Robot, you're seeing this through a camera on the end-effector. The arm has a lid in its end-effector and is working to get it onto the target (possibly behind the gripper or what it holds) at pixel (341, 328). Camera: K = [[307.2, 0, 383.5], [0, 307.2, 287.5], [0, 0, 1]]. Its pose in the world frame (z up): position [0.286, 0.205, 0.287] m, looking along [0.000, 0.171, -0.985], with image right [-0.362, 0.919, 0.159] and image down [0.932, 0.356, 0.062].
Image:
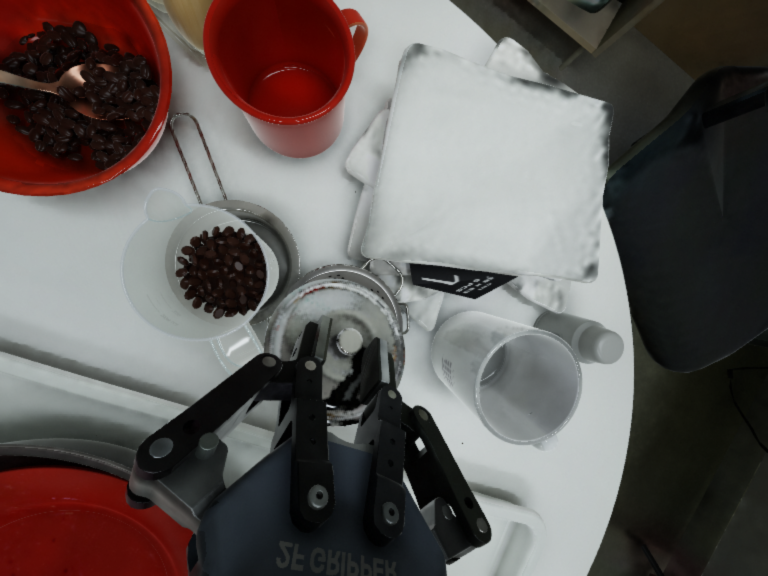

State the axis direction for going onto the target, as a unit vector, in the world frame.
[0.00, 0.00, -1.00]

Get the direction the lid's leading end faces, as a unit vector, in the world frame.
[0.49, -0.14, -0.86]

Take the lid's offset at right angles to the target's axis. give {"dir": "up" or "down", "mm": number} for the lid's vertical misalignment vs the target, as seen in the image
{"dir": "down", "mm": 5}

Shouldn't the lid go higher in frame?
Yes

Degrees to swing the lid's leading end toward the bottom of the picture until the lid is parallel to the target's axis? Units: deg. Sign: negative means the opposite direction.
-24

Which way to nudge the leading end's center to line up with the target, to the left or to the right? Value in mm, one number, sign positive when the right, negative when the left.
1

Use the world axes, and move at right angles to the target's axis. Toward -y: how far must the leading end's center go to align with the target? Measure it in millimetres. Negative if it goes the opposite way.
1

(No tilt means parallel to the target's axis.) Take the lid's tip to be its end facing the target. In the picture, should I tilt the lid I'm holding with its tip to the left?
No

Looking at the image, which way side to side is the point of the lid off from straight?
Left

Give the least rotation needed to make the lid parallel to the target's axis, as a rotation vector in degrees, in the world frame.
[9, 29, 0]

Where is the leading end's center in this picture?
(341, 346)

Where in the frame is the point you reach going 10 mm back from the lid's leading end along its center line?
(346, 343)

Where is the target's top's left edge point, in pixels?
(275, 330)

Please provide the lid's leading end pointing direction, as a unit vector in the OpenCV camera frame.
[-0.44, 0.35, 0.82]

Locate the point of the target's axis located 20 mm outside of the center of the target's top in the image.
(342, 333)

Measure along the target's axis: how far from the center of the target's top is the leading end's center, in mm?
Unclear when looking along the axis: about 24 to 50 mm. A look from the side would help.

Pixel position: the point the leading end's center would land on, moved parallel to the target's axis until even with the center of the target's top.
(340, 333)
